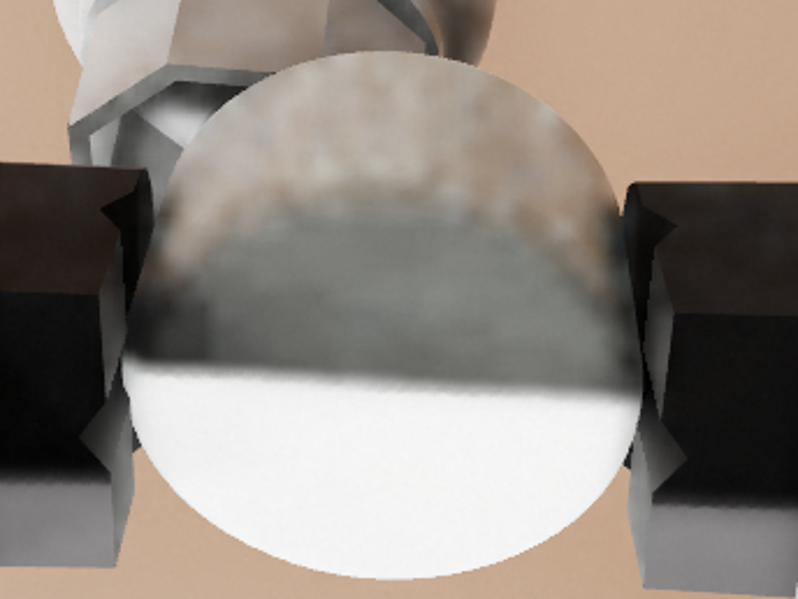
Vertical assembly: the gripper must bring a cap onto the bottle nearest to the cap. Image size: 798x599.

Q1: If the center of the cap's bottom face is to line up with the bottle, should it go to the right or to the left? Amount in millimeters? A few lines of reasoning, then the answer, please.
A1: Leading end at (389, 251), bottle at (242, 190)
Gap along the axis ≈ 4.1 mm
Pushed straight on, it lands at (392, 201)
Its miss has a component of 150.4 px to the right
Scale that way ≈ 15.21 px/mm
Offset = 150.4 / 15.21 = 9.9 mm
Answer: Left, 9.9 mm

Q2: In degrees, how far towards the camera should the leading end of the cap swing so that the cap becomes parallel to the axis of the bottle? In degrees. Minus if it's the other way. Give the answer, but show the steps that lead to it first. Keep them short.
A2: If it were straight, the cap would be seen about 52° from end-on
It's seen about 36° from end-on
Its rear end leans 52 - 36 = 16° nearer to the camera, so its leading end points further from the camera
Answer: 16
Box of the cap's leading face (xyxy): [160, 49, 622, 425]
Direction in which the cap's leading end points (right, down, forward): [0.08, -0.50, 0.86]
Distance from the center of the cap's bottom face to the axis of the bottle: 9.9 mm
